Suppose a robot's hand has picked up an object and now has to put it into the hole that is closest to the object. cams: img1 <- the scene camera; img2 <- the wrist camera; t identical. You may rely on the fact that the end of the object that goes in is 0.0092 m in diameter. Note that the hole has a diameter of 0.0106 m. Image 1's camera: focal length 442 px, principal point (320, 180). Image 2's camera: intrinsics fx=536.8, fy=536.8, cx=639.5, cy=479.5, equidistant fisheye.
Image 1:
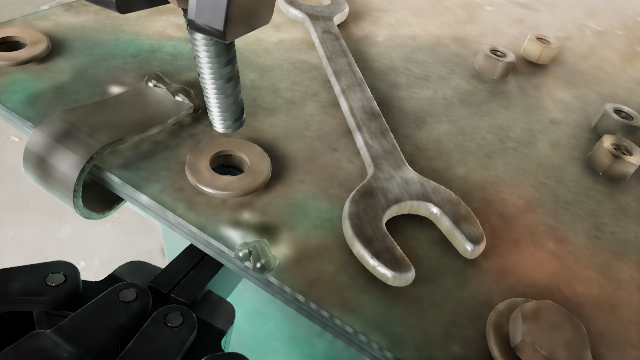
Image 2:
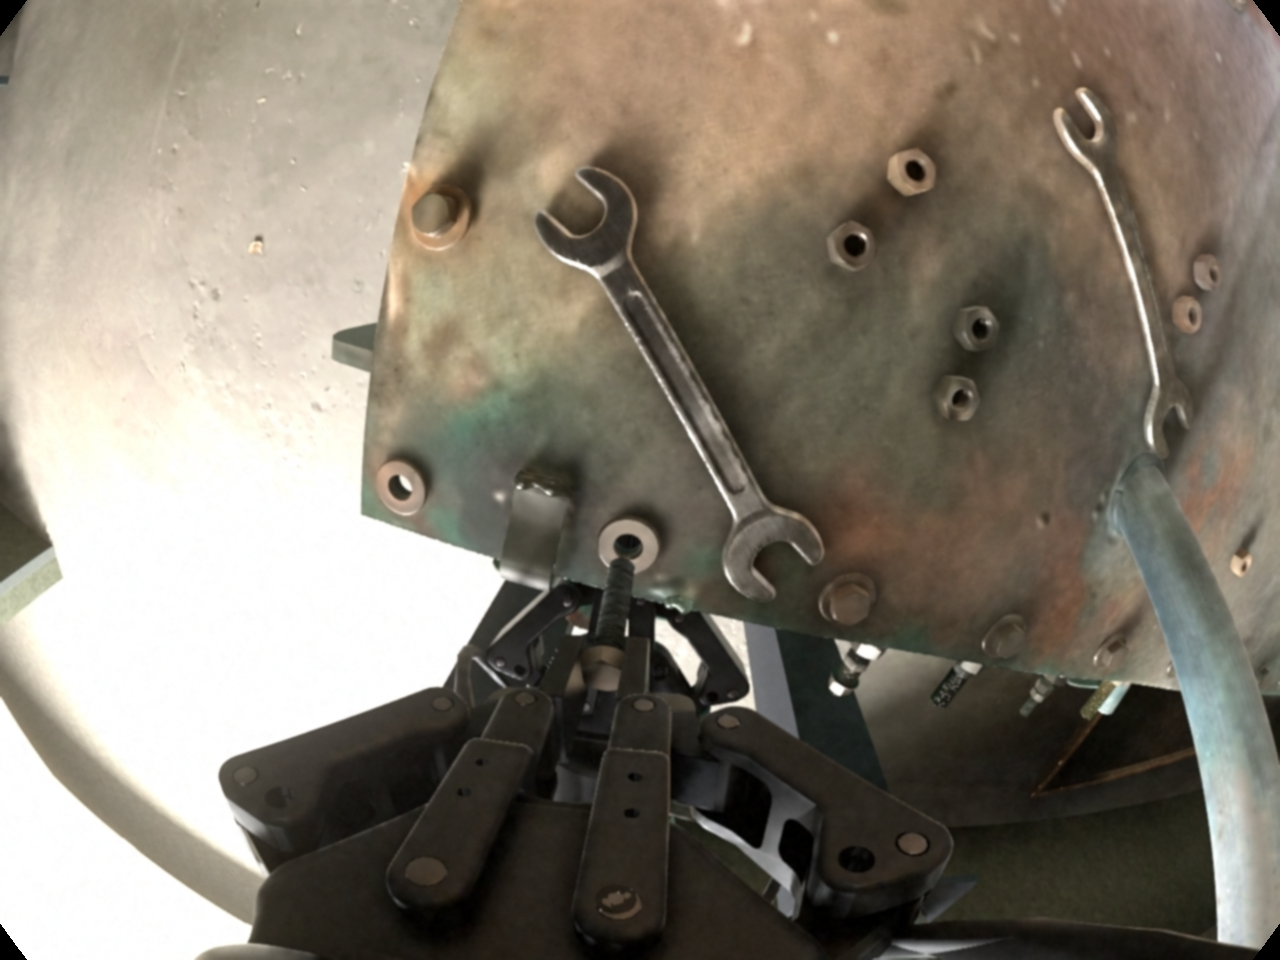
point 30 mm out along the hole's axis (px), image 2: (618, 588)
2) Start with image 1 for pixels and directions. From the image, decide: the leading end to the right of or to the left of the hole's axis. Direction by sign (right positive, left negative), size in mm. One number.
-1
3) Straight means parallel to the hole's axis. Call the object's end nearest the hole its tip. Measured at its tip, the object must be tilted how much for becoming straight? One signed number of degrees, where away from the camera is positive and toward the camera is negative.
-14°
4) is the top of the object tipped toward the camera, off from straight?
yes
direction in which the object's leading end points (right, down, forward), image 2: [0.09, -0.58, 0.81]
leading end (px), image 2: (622, 565)
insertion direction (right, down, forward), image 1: [-0.16, 0.71, 0.68]
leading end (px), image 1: (228, 121)
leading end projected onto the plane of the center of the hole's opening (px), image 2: (626, 547)
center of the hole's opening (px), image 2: (628, 547)
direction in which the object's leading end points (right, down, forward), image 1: [-0.05, 0.51, 0.86]
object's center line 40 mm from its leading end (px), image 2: (606, 660)
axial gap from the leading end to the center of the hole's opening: 14 mm
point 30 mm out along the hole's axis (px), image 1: (231, 69)
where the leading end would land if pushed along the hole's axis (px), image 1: (227, 162)
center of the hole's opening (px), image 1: (229, 162)
